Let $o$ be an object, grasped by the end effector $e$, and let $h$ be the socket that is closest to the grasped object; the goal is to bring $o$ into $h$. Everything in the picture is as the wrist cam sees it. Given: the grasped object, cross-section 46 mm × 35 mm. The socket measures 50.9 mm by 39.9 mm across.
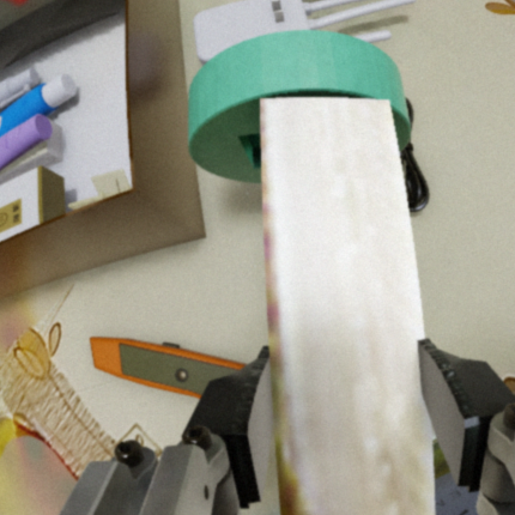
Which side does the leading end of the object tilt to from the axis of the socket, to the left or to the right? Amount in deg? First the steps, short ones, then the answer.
Leading end at (321, 125)
50 mm back along its center line: (331, 242)
If it were straight, that would be at (333, 248)
The difference has a component of 1.5 px to the left
At about 2.83 px/mm, that's 1.5 / 2.83 = 0.5 mm
Its back end leans asin(0.5 / 50) = 1° that way, so its leading end points to the right
Answer: Right, 1°
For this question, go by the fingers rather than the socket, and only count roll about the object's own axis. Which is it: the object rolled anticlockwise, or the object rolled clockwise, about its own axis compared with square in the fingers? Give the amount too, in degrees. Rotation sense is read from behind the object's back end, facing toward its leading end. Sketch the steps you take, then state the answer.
Across its leading end, its midline runs from (261, 127) to (378, 126)
Square in the fingers, that would run from (261, 131) to (380, 122)
So it's rolled about 7° clockwise
Answer: Clockwise, 7°
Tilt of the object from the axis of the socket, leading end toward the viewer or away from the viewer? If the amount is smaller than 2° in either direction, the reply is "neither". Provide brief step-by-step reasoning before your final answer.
Leading end at (321, 125)
50 mm back along its center line: (331, 242)
If it were straight, that would be at (333, 248)
The difference has a component of 4.3 px toward the viewer
At about 0.55 px/mm, that's 4.3 / 0.55 = 7.8 mm
Its back end leans asin(7.8 / 50) = 9° that way, so its leading end points away from the viewer
Answer: Away
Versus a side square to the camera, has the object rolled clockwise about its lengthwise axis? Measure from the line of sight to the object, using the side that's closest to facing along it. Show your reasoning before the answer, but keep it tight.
Across its leading end, its midline runs from (261, 127) to (378, 126)
Square to the camera, that would run from (262, 132) to (380, 121)
So it's rolled about 9° clockwise
Answer: Yes
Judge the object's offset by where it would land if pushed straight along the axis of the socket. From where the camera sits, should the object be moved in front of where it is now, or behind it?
behind
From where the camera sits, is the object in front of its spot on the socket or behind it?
in front
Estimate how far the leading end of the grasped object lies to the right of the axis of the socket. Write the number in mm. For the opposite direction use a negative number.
+9.5
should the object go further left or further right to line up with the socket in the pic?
further left
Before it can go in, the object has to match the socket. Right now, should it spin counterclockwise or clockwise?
counterclockwise
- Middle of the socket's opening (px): (300, 147)
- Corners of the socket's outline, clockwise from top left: (237, 136), (357, 124), (352, 159), (253, 168)
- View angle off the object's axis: 54°
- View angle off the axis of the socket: 65°
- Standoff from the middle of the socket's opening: 6.5 mm
